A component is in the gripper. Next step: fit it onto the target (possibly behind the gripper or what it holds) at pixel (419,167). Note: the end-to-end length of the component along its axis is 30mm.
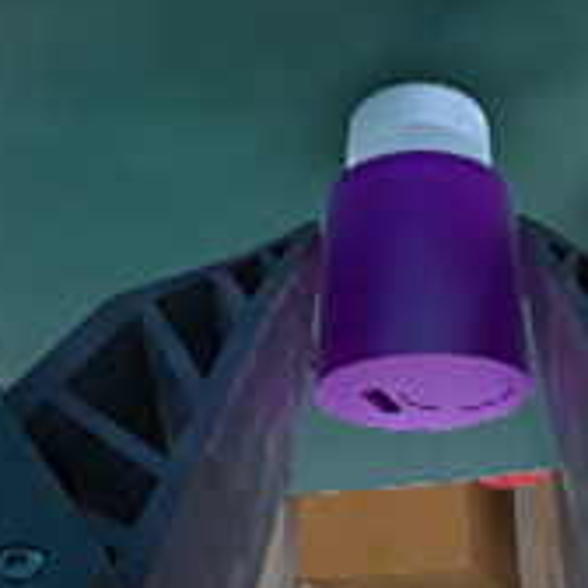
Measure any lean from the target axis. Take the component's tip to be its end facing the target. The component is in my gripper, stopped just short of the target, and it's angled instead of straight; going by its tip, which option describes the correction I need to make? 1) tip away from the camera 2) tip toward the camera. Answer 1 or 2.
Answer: 1
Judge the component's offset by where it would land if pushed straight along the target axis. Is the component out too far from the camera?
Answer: No
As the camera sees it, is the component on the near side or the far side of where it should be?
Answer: the near side
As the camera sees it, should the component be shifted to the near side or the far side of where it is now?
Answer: the far side
